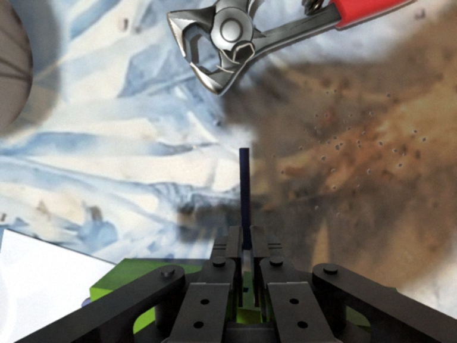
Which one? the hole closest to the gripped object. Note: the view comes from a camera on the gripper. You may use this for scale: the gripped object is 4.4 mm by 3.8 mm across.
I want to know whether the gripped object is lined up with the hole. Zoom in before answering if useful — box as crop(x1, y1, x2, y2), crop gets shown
crop(180, 200, 310, 330)
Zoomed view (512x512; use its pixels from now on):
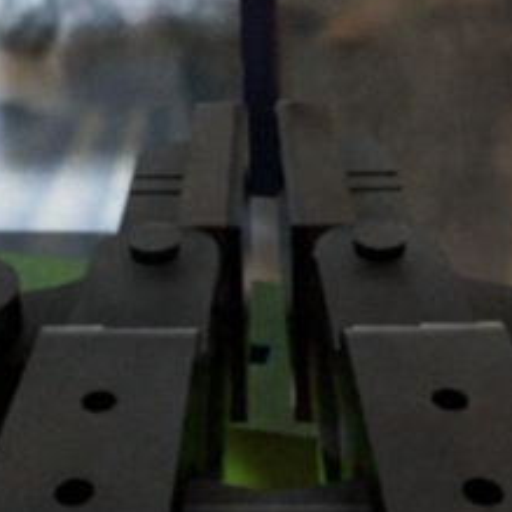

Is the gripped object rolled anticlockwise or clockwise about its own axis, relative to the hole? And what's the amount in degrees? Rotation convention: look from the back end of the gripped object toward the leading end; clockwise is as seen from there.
Can't tell exactly from this view: somewhere between 21° clockwise and 8° anticlockwise. I'd look again from closer, or from another side.

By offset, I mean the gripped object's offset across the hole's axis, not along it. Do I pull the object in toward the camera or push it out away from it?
Push it out away from the camera, 3 mm.

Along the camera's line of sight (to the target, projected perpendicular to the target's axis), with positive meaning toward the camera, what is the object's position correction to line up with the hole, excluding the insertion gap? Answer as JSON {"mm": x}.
{"mm": -3}
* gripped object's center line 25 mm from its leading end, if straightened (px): [260, 8]
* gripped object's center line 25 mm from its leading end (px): [258, 8]
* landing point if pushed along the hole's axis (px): [265, 365]
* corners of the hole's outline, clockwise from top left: [235, 341], [271, 346], [265, 365], [228, 360]
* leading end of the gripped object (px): [263, 192]

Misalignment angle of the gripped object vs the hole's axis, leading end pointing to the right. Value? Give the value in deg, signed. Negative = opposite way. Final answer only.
1

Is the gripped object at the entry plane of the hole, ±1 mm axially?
no

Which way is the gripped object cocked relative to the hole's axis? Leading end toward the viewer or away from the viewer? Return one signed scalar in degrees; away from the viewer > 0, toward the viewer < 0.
-1
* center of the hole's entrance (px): [250, 353]

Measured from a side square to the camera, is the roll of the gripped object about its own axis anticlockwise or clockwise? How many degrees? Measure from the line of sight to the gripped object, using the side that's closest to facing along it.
Hard to tell from this view: somewhere between 32° clockwise and 3° clockwise. A closer look or another angle would help.
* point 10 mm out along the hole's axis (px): [249, 287]
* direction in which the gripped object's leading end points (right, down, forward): [0.04, 0.98, 0.20]

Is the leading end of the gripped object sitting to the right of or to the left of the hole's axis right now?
right

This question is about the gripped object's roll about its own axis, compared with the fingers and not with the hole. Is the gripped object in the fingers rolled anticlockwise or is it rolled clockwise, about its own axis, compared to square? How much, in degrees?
Hard to tell from this view: somewhere between 35° clockwise and 6° clockwise. I'd look again from closer, or from another side.
